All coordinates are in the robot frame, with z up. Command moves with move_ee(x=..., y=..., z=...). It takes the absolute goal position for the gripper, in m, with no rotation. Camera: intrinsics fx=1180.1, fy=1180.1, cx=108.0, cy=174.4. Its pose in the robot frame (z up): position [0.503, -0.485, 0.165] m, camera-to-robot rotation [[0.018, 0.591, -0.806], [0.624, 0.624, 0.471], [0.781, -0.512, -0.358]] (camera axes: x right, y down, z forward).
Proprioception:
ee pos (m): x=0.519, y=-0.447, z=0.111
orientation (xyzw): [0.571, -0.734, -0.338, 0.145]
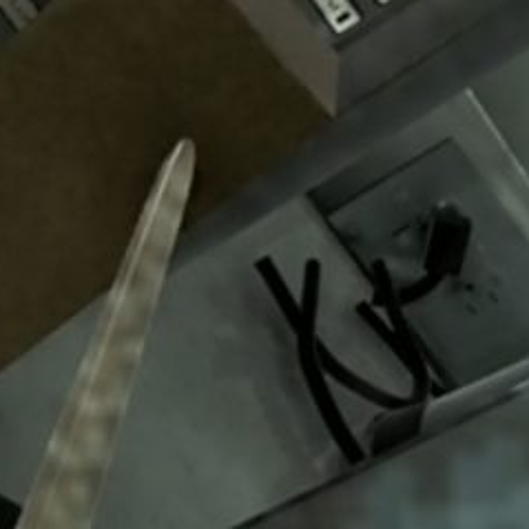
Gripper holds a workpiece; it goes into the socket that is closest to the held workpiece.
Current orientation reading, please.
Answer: [0.571, -0.734, -0.338, 0.145]
